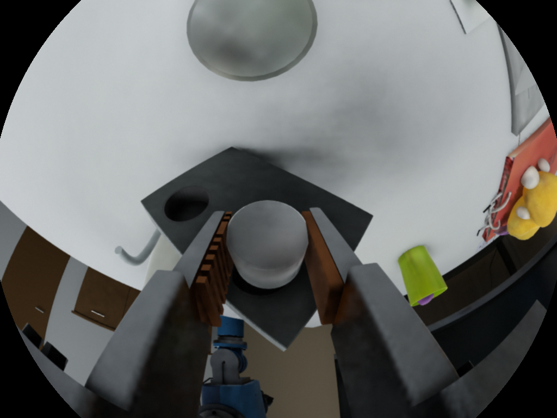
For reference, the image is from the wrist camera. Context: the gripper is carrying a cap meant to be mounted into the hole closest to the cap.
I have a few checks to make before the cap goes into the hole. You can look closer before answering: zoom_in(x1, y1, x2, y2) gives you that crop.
zoom_in(200, 180, 360, 340)
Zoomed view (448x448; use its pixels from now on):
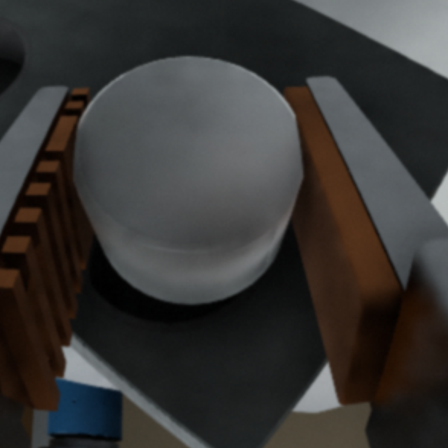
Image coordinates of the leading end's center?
[190, 212]
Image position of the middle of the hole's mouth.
[169, 235]
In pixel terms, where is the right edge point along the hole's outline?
[261, 229]
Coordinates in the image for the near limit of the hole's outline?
[173, 322]
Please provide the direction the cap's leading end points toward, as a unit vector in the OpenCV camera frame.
[-0.02, 0.61, 0.79]
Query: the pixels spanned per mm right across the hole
6.9
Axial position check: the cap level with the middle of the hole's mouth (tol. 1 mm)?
no
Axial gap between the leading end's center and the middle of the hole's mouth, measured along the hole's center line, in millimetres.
6.2 mm
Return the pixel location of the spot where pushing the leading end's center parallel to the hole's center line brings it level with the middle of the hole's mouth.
[191, 233]
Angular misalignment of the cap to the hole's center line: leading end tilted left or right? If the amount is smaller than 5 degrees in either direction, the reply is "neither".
neither
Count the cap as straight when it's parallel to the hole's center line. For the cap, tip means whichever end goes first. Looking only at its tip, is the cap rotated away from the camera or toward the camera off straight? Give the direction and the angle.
Away from the camera, 5.9°
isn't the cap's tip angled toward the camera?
no
